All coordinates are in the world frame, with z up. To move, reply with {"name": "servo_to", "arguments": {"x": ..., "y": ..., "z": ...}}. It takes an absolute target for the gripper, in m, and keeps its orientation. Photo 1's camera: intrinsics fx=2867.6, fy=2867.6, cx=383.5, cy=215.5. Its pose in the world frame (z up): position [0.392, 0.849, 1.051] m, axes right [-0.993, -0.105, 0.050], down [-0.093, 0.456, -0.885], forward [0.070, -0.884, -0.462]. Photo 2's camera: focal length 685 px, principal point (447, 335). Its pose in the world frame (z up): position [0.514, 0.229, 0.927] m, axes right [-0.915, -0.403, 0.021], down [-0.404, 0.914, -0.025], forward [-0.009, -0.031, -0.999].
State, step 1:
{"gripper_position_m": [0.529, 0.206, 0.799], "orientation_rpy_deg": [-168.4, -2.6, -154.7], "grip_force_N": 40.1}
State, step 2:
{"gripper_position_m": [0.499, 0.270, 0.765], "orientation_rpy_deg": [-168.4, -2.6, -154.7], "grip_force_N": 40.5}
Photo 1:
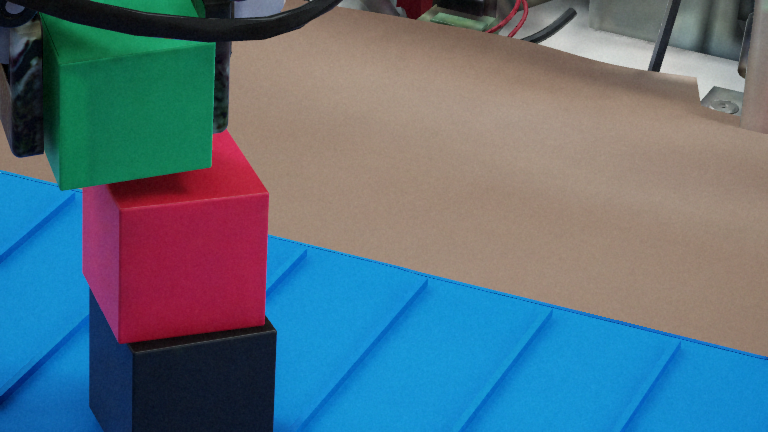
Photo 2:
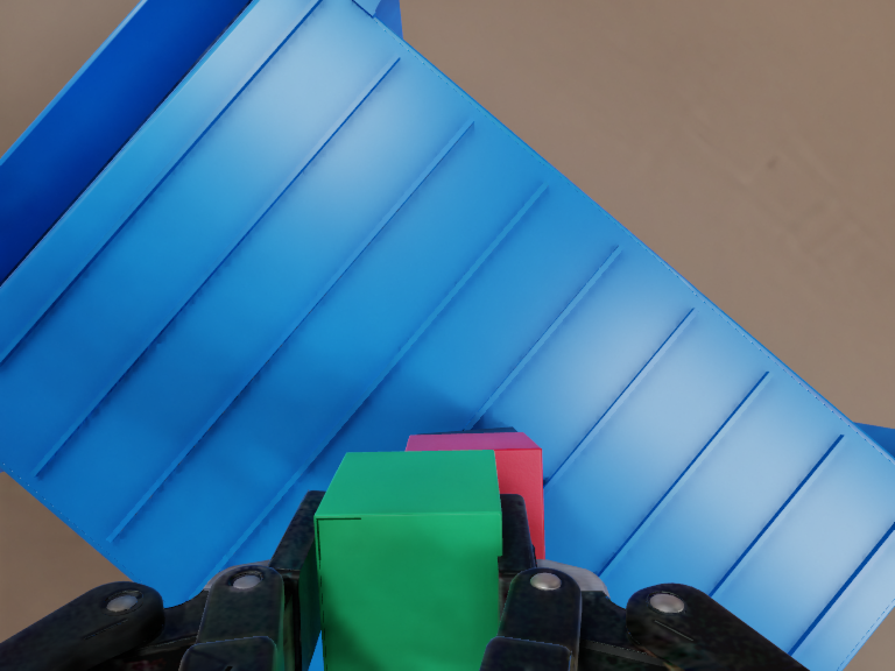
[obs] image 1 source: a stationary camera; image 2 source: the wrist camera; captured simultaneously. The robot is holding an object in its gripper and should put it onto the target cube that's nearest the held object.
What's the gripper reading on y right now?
0.270 m
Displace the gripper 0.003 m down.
{"name": "servo_to", "arguments": {"x": 0.499, "y": 0.270, "z": 0.762}}
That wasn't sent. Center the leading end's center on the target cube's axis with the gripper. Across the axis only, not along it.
{"name": "servo_to", "arguments": {"x": 0.486, "y": 0.267, "z": 0.765}}
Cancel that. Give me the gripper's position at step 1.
[0.529, 0.206, 0.799]
